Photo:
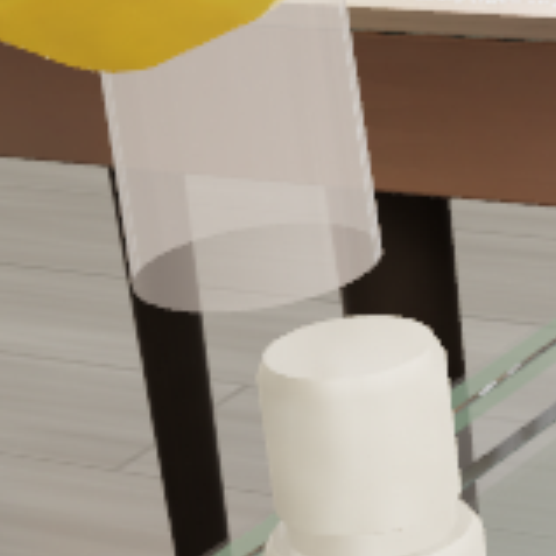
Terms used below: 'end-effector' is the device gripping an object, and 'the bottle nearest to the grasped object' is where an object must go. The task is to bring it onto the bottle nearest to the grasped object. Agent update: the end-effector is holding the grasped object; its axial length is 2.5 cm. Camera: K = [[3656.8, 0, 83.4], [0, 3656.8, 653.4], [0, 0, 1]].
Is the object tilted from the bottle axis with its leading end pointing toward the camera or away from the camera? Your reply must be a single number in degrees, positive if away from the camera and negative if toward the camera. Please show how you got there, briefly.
If it were straight, the object would be seen about 71° from end-on
It's seen about 71° from end-on
Its tail end leans 71 - 71 = 0°
=> 0
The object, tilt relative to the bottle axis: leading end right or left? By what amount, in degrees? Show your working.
Leading end at x=256, y=266
10 mm back along its center line: x=234, y=119
If it were straight, that would be at x=236, y=119
The difference has a component of 1.5 px left
At about 15.68 px/mm, that's 1.5 / 15.68 = 0.1 mm
Its tail end leans asin(0.1 / 10) = 1° that way, so its leading end points right
=> 1 degree right
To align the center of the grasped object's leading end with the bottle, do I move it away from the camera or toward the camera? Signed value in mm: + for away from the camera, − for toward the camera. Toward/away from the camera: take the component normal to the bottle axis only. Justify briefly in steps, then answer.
Leading end at x=256, y=266, bottle at x=348, y=347
Gap along the axis ≈ 8.2 mm
Pushed straight on, it lands at x=272, y=383
Its miss has a component of 25.9 px toward the camera
Scale that way ≈ 5.36 px/mm
Offset = 25.9 / 5.36 = 4.8 mm
=> 4.8
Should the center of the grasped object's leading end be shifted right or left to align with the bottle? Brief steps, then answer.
Leading end at x=256, y=266, bottle at x=348, y=347
Gap along the axis ≈ 8.2 mm
Pushed straight on, it lands at x=272, y=383
Its miss has a component of 79.9 px left
Scale that way ≈ 15.07 px/mm
Offset = 79.9 / 15.07 = 5.3 mm
=> right
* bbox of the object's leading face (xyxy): [132, 222, 381, 312]
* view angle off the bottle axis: 69 degrees
